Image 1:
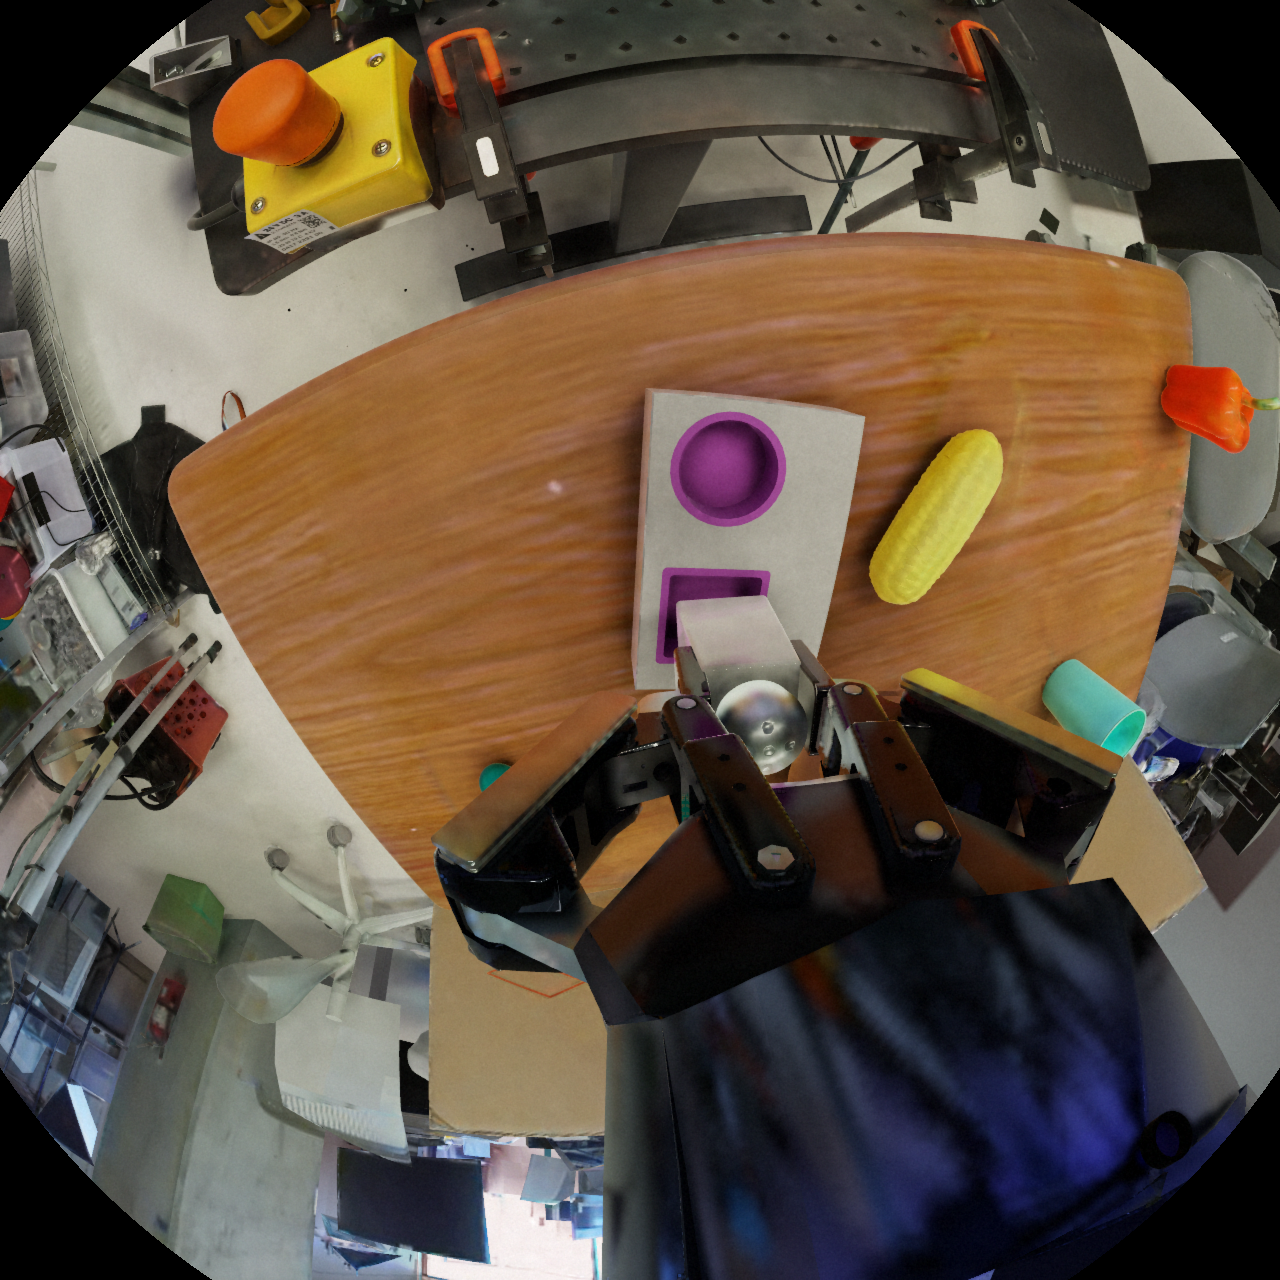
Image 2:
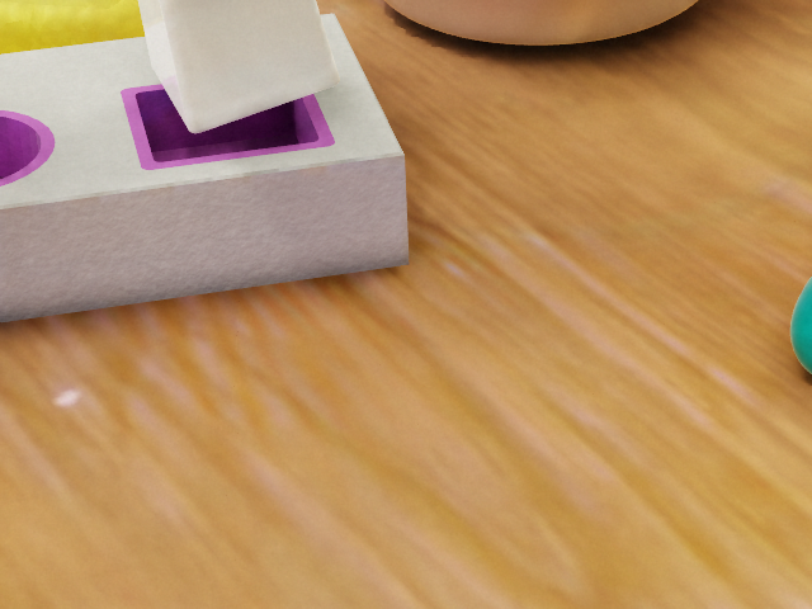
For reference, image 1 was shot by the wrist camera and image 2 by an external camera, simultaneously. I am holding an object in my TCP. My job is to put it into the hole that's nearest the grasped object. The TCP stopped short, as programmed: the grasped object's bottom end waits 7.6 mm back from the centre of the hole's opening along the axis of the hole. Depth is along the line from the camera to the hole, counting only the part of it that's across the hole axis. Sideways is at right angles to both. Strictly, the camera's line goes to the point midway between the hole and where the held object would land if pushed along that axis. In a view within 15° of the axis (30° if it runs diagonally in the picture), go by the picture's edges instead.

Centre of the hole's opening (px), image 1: [712, 618]
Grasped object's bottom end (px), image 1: [722, 640]
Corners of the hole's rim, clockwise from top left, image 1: [670, 574], [762, 577], [749, 657], [663, 657]
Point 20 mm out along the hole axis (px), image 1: [722, 644]
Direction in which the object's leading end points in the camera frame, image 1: [-0.01, -0.36, 0.93]
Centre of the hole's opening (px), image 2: [225, 116]
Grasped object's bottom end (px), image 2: [244, 75]
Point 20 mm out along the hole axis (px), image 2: [218, 33]
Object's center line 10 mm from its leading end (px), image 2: [235, 37]
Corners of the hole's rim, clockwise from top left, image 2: [134, 93], [291, 73], [320, 141], [154, 163]
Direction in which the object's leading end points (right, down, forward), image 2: [0.18, 0.79, 0.59]
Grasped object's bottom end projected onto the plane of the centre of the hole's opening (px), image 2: [247, 107]
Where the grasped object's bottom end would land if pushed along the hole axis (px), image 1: [718, 630]
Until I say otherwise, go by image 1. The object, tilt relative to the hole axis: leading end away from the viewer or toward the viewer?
Away
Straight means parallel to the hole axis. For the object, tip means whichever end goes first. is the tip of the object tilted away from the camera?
yes
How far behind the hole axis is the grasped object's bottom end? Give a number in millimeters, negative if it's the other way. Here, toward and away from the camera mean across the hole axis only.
6.4
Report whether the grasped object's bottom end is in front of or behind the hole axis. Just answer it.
Behind
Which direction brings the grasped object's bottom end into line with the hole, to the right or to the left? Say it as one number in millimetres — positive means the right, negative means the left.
-0.5
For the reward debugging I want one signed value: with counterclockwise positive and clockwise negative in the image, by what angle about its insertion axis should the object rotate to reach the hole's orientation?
-7°
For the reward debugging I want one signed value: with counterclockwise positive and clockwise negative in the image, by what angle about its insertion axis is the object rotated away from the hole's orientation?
7°
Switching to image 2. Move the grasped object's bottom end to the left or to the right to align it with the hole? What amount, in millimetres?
5.1 mm left
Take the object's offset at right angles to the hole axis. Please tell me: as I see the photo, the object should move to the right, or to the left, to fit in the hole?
To the left
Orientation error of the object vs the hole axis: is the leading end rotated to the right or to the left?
Right
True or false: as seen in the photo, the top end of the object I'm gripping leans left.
True
